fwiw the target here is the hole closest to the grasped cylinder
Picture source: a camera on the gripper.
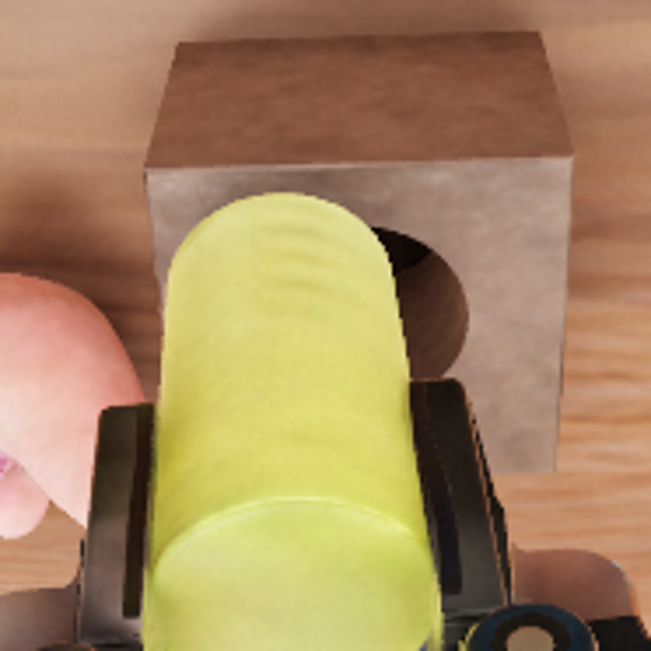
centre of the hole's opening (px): [356, 321]
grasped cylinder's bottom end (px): [280, 288]
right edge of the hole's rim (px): [468, 325]
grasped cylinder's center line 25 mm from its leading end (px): [286, 406]
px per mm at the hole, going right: 7.0
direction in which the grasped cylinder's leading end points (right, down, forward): [0.00, -0.46, 0.89]
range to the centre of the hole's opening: 20.4 cm

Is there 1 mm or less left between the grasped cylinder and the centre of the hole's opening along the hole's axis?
no
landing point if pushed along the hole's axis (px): [283, 251]
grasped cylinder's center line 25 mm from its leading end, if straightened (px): [269, 405]
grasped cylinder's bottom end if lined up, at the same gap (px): [356, 360]

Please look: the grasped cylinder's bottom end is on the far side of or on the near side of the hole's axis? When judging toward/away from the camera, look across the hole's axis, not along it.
near side

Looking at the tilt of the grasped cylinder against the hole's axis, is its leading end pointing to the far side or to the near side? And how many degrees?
0°

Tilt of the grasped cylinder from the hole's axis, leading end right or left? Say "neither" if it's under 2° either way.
left

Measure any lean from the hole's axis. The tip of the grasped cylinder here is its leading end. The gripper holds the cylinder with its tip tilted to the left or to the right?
The tip is tilted to the left.
